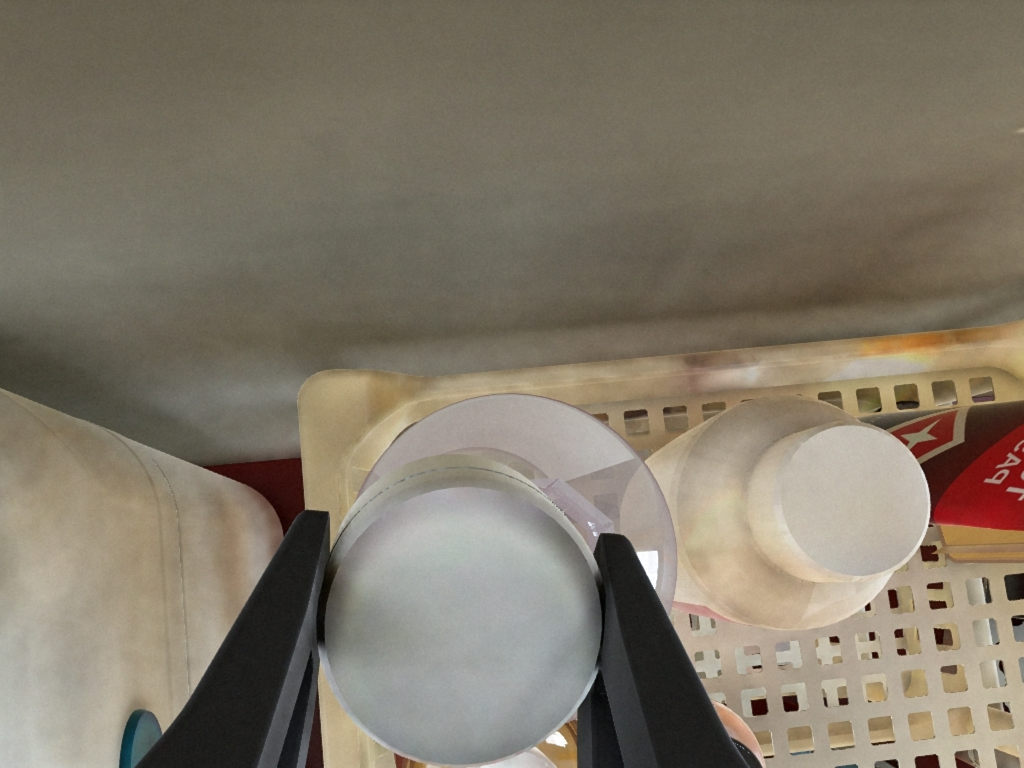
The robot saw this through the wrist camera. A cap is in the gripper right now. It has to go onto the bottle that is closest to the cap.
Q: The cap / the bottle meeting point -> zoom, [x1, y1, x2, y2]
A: [270, 198, 840, 768]
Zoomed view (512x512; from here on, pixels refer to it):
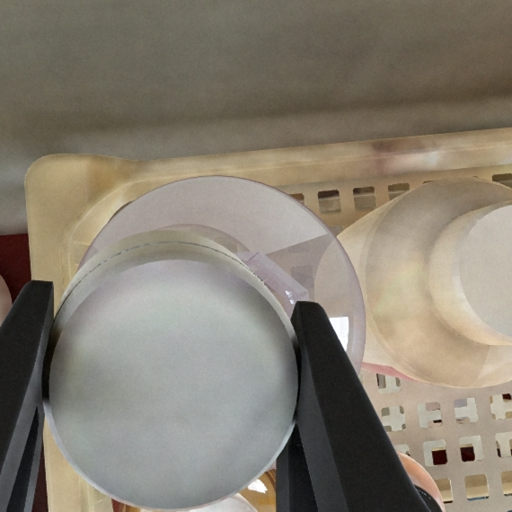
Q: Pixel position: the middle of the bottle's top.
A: [236, 330]
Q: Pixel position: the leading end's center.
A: [164, 341]
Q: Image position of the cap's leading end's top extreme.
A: [166, 229]
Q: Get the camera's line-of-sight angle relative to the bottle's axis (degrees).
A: 5 degrees
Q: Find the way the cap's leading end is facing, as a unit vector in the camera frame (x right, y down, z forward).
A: [-0.10, 0.00, 1.00]
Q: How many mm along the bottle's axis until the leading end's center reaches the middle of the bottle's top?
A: Hard to tell from nearly end-on: roughly 4 to 21 mm. A look from the side would help.
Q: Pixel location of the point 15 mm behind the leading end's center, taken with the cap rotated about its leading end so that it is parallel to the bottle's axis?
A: [165, 343]
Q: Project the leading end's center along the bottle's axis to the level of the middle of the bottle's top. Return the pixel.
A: [163, 339]
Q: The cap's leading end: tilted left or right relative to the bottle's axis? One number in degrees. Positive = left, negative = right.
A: 2
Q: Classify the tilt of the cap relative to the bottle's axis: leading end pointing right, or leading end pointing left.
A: Left
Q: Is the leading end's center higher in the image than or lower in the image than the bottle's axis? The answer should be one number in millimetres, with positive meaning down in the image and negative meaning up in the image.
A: 2
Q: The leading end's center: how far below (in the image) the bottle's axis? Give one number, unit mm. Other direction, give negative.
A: 2
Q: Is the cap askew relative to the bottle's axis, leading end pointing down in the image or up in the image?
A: Up
